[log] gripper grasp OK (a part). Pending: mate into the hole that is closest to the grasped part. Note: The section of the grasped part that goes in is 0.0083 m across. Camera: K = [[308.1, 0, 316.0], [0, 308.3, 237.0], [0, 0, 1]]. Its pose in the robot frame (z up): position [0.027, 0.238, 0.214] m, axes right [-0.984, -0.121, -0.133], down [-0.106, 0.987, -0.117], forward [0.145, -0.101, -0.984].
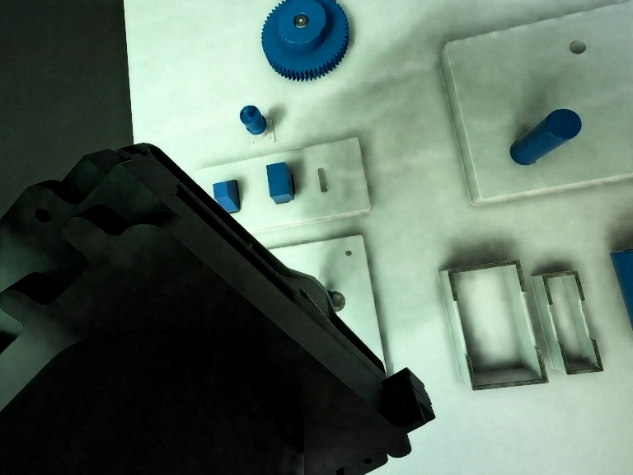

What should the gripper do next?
Tilt the part's back end 19° right and 3° down in the image, pivoting on its leading end. Move the part 5 mm right and 3 mm down in the image. Then slide it straight in.
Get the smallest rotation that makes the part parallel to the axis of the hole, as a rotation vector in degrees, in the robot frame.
[-1, -19, 0]
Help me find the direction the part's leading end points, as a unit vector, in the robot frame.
[-0.33, 0.02, -0.94]
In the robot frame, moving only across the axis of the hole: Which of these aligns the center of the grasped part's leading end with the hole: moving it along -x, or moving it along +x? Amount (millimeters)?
-x, 5 mm
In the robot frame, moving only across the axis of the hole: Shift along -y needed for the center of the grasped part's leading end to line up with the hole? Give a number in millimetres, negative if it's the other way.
-3
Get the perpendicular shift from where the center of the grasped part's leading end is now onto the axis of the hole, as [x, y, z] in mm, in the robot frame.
[-5.0, 2.8, 0.0]
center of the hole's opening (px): (335, 301)
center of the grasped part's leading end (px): (327, 296)
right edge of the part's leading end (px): (333, 296)
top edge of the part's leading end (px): (327, 289)
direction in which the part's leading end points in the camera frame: [0.44, 0.17, 0.88]
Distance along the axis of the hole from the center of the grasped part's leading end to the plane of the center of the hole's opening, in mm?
Unclear when looking along the axis: roughly 2 to 23 mm. A side view would settle it.
